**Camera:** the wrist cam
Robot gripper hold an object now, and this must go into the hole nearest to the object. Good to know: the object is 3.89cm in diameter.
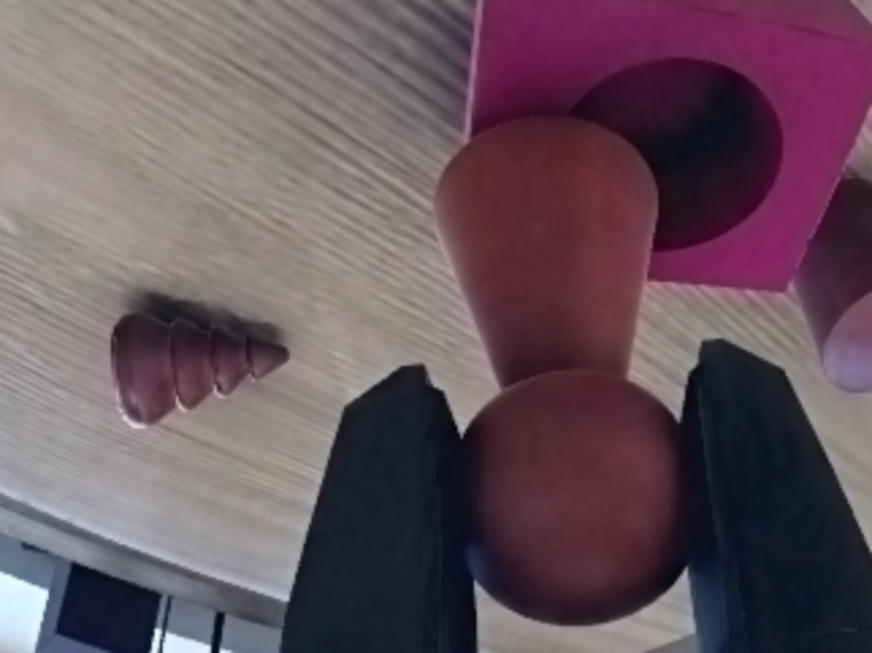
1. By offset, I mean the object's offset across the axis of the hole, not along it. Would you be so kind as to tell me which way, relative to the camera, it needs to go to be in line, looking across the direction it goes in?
Toward the camera
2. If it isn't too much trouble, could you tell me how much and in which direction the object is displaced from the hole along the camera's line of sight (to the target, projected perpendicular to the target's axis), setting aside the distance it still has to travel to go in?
2.7 mm away from the camera
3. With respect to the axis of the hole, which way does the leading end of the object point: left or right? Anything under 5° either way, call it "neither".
neither
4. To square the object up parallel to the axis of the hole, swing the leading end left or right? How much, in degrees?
0°
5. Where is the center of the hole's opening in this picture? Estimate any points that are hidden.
[669, 162]
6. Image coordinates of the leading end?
[545, 208]
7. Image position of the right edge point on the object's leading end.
[656, 186]
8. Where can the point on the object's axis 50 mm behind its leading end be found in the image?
[567, 454]
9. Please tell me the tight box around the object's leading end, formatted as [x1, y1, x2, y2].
[432, 112, 656, 287]
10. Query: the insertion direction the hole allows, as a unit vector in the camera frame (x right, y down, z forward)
[-0.03, -0.77, 0.64]
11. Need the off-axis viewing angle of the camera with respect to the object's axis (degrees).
39°
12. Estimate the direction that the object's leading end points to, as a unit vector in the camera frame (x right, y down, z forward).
[-0.04, -0.78, 0.63]
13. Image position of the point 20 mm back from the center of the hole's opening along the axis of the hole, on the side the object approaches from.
[693, 237]
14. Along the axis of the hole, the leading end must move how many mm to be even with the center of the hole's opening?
2.5 mm
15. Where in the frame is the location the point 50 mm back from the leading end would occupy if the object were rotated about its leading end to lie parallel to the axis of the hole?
[566, 451]
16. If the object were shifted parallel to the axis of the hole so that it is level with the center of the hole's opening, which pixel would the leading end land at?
[544, 199]
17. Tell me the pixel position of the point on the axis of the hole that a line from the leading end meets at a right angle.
[672, 171]
